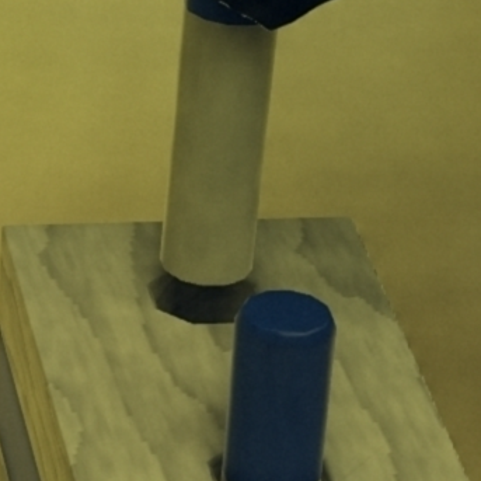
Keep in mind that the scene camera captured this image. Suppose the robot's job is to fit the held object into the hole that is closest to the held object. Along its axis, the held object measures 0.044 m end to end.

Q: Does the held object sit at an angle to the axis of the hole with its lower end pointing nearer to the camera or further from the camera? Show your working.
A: If it were straight, the held object would be seen about 61° from end-on
It's seen about 64° from end-on
Its upper end leans 64 - 61 = 3° further from the camera, so its lower end points nearer to the camera
So: nearer
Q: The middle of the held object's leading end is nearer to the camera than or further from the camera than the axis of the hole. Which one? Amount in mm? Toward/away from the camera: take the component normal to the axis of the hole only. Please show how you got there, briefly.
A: Lower end at (205, 266), hole at (206, 294)
Gap along the axis ≈ 2.9 mm
Pushed straight in, it lands at (203, 292)
Its miss has a component of 1.8 px further from the camera
Scale that way ≈ 5.12 px/mm
Offset = 1.8 / 5.12 = 0.4 mm
So: further, 0.4 mm
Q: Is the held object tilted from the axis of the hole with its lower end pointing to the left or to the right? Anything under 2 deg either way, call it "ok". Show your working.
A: Lower end at (205, 266)
20 mm back along its center line: (224, 76)
If it were straight, that would be at (220, 81)
The difference has a component of 3.9 px to the right
At about 10.63 px/mm, that's 3.9 / 10.63 = 0.4 mm
Its upper end leans asin(0.4 / 20) = 1° that way, so its lower end points to the left
So: ok
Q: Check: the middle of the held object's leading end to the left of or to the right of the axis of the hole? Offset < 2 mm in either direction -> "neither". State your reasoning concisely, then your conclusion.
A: Lower end at (205, 266), hole at (206, 294)
Gap along the axis ≈ 2.9 mm
Pushed straight in, it lands at (203, 292)
Its miss has a component of 2.8 px to the left
Scale that way ≈ 10.26 px/mm
Offset = 2.8 / 10.26 = 0.3 mm
So: neither
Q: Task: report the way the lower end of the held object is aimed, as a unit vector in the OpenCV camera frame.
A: [-0.12, 0.86, 0.50]
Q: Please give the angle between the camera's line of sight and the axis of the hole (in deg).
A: 60 deg
